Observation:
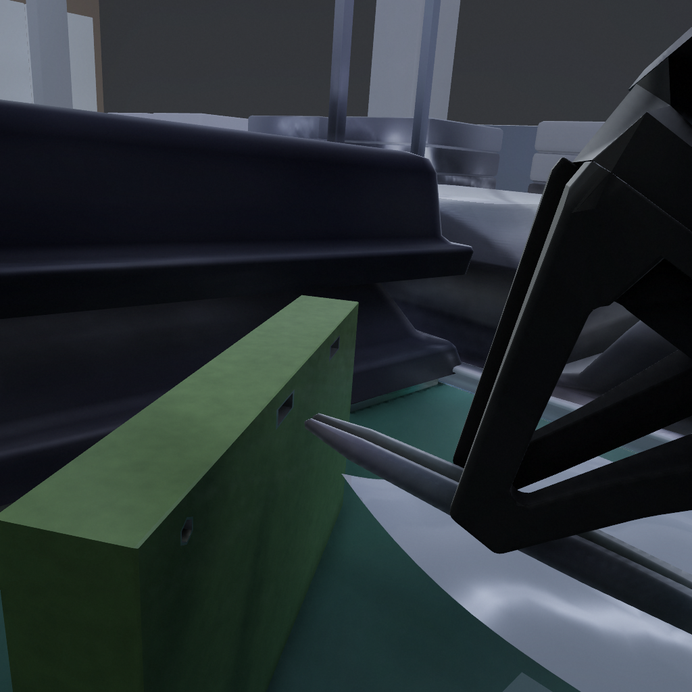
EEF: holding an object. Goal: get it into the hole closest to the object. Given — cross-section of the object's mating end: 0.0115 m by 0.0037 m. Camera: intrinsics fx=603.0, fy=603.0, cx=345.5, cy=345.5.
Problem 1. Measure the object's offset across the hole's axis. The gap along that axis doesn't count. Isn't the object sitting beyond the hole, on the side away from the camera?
No
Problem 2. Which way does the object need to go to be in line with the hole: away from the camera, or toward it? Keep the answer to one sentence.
It needs to go away from the camera.
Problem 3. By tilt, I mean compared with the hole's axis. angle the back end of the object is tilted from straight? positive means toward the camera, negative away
-3.3°
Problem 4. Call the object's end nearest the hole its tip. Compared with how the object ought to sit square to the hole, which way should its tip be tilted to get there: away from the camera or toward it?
Away from the camera
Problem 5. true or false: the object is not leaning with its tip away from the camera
true
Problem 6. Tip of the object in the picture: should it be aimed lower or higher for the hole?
lower
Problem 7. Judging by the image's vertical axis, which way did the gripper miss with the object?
Down
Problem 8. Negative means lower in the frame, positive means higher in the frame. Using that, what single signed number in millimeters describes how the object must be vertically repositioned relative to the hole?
+2 mm
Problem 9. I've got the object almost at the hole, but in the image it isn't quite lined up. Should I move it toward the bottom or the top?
top
